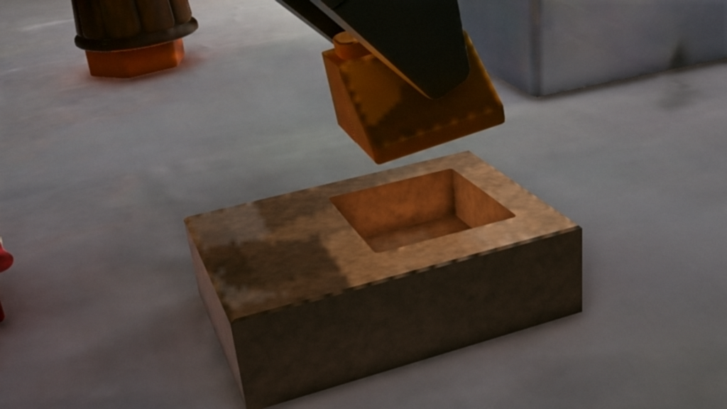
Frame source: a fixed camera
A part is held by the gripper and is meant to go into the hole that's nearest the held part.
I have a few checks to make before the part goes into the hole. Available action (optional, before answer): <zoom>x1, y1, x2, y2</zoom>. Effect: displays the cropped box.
<zoom>240, 0, 610, 370</zoom>
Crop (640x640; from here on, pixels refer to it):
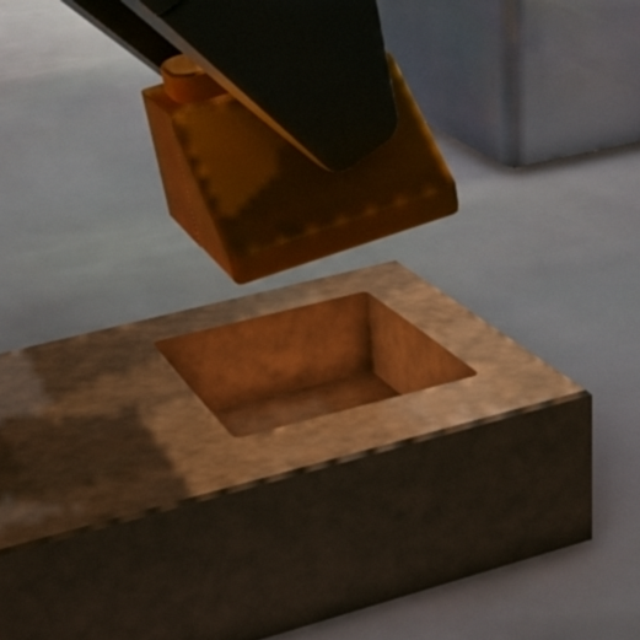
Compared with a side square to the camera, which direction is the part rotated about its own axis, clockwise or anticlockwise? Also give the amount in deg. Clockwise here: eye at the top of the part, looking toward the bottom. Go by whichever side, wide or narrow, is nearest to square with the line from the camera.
Anticlockwise, 17°
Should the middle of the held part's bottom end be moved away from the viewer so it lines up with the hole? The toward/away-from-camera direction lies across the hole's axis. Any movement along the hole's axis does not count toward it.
No
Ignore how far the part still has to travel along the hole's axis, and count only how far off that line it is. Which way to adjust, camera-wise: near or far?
Near.
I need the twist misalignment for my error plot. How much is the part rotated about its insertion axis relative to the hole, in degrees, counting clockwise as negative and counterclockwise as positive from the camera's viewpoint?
-2°
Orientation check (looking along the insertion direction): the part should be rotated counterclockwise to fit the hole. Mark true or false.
True
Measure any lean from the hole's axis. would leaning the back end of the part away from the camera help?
yes
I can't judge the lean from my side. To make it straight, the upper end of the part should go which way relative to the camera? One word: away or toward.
away
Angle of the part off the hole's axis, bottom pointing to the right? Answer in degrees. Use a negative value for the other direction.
+6
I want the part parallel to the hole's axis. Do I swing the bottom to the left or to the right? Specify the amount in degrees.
Left, 6°
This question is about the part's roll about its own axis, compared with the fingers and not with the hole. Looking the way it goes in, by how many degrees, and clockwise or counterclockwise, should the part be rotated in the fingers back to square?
It should be rotated 3° counterclockwise back to square.
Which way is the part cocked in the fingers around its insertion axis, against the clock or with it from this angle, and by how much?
With the clock, 3°
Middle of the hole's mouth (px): [307, 357]
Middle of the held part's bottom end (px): [307, 214]
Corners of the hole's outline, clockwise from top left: [150, 342], [367, 290], [480, 374], [234, 439]
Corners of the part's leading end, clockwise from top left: [167, 214], [366, 150], [462, 213], [237, 288]
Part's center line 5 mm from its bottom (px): [300, 180]
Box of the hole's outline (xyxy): [150, 290, 480, 439]
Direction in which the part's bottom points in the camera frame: [0.20, 0.87, 0.45]
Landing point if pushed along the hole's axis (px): [318, 353]
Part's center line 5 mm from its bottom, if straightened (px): [304, 179]
